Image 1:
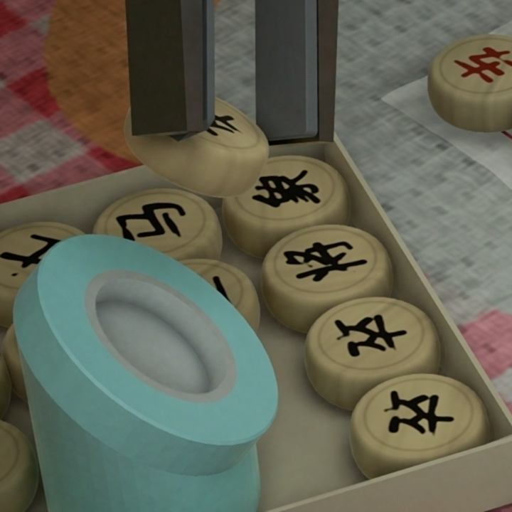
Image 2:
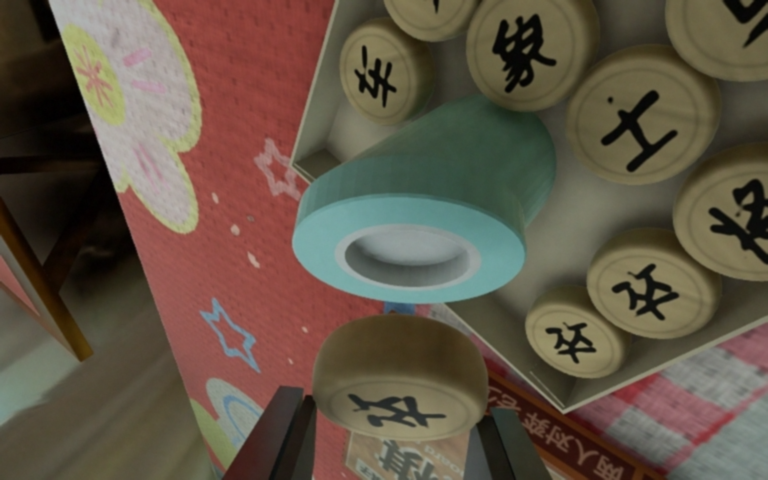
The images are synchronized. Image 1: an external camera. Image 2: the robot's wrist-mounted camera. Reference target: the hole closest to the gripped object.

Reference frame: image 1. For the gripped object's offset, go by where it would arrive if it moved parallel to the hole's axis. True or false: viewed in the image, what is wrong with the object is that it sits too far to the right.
False
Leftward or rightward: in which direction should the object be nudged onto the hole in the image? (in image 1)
Rightward
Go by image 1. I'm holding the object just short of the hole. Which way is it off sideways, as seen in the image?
Left.
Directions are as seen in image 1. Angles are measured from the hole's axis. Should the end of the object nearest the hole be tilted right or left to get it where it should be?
left
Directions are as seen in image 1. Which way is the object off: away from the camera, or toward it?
away
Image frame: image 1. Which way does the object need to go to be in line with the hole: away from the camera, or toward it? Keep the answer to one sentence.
It needs to go toward the camera.
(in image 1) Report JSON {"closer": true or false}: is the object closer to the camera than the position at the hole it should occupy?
{"closer": false}
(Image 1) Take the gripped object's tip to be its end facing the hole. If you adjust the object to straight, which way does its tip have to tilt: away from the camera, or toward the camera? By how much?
Away from the camera, 6.7 degrees
